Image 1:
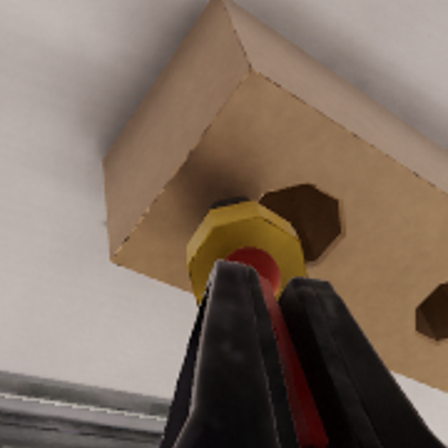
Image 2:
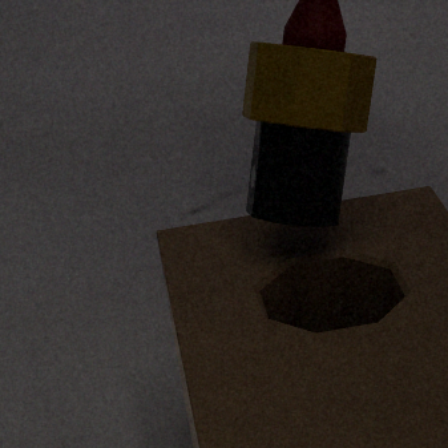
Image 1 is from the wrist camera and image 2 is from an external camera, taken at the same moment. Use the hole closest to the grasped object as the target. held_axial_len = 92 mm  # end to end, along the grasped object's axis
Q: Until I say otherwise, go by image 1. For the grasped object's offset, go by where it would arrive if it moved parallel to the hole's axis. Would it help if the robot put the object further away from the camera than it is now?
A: Yes
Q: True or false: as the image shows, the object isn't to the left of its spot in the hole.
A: False
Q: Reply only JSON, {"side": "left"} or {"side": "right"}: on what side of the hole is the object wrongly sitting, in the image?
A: {"side": "left"}
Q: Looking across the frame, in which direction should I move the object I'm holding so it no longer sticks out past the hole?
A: To the right.
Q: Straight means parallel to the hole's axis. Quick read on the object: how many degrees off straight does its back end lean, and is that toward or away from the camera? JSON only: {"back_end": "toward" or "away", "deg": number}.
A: {"back_end": "toward", "deg": 23}
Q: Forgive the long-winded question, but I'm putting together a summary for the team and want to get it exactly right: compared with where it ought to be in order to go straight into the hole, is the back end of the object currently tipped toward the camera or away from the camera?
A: Toward
